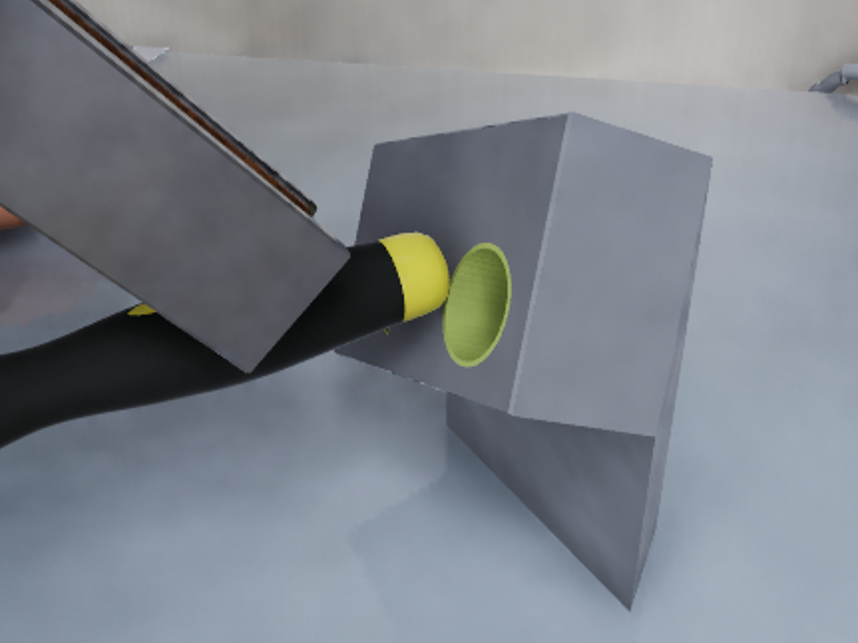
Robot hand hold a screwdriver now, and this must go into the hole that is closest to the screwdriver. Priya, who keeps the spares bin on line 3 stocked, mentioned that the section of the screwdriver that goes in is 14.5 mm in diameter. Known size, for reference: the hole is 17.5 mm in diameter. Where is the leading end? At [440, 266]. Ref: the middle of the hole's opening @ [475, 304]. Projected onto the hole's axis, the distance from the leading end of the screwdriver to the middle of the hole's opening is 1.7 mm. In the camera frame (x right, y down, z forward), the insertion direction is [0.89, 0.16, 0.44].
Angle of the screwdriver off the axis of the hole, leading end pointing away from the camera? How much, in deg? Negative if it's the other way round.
-6

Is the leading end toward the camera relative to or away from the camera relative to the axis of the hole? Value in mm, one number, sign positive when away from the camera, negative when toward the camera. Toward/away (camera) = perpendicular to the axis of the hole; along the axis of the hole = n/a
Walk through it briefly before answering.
Leading end at [440, 266], hole at [475, 304]
Gap along the axis ≈ 1.7 mm
Pushed straight in, it lands at [450, 268]
Its miss has a component of 32.2 px away from the camera
Scale that way ≈ 3.15 px/mm
Offset = 32.2 / 3.15 = 10.2 mm
So: 10.2

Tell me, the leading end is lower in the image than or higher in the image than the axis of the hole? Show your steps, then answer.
Leading end at [440, 266], hole at [475, 304]
Gap along the axis ≈ 1.7 mm
Pushed straight in, it lands at [450, 268]
Its miss has a component of 30.6 px up in the image
Scale that way ≈ 6.38 px/mm
Offset = 30.6 / 6.38 = 4.8 mm
So: Higher
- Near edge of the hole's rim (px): [505, 312]
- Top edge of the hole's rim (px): [487, 248]
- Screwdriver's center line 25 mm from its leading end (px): [294, 310]
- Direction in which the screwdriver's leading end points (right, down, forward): [0.92, -0.29, 0.27]
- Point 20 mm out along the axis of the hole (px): [356, 280]
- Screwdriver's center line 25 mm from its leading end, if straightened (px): [296, 234]
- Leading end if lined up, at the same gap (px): [465, 302]
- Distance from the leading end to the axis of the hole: 11.3 mm
